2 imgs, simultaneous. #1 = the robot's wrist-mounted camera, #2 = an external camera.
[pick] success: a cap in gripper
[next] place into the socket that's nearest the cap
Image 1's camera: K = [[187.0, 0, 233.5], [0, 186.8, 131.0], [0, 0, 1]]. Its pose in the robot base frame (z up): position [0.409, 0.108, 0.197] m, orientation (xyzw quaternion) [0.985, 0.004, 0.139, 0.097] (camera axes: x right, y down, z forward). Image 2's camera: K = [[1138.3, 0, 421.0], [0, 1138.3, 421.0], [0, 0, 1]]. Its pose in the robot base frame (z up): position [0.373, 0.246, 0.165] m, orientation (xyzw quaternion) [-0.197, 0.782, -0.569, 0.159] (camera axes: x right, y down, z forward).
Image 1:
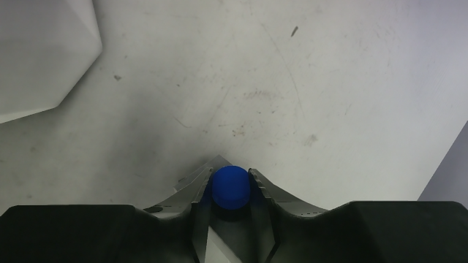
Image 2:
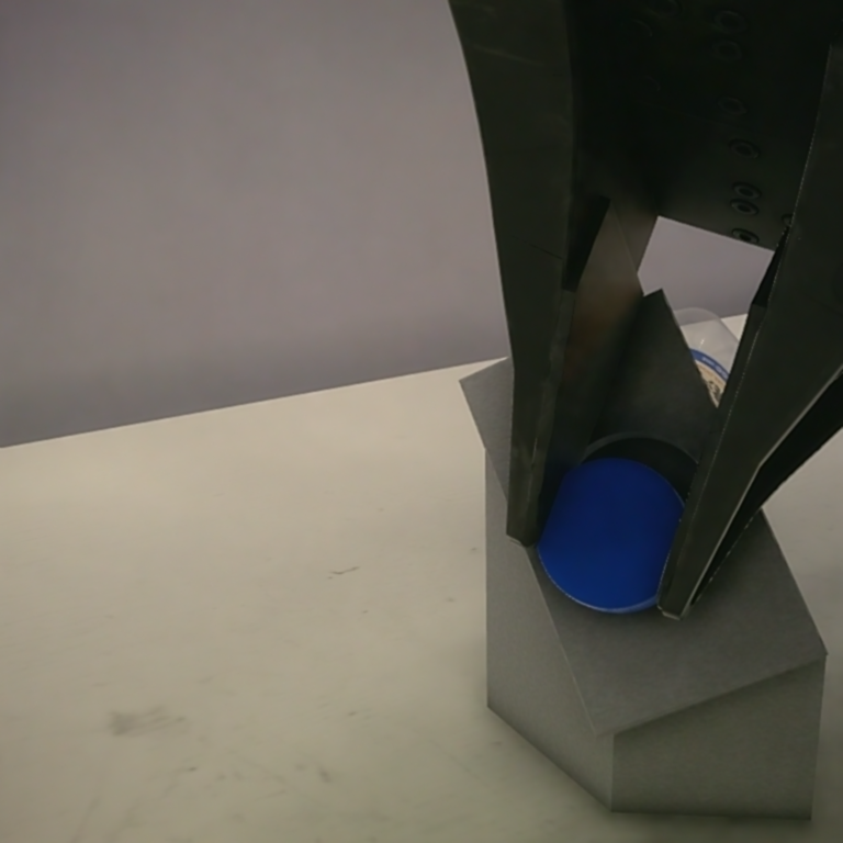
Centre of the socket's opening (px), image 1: (231, 199)
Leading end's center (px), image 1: (231, 190)
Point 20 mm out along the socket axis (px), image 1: (231, 183)
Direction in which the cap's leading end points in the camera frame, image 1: [-0.02, 0.75, 0.66]
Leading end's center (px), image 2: (618, 538)
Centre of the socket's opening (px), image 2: (632, 509)
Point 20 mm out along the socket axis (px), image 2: (618, 497)
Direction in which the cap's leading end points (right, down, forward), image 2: [0.31, 0.21, 0.93]
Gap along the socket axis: 1 mm
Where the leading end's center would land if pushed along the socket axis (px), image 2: (619, 539)
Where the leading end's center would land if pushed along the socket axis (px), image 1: (231, 191)

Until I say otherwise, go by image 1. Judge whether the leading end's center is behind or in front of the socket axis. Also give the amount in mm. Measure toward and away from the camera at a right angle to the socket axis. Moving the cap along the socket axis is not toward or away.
7 mm behind

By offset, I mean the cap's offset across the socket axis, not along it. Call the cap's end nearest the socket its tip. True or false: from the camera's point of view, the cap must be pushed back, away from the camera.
False

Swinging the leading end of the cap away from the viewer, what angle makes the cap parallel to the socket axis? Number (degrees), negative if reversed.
-1

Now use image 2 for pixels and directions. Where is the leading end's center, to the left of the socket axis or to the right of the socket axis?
Left
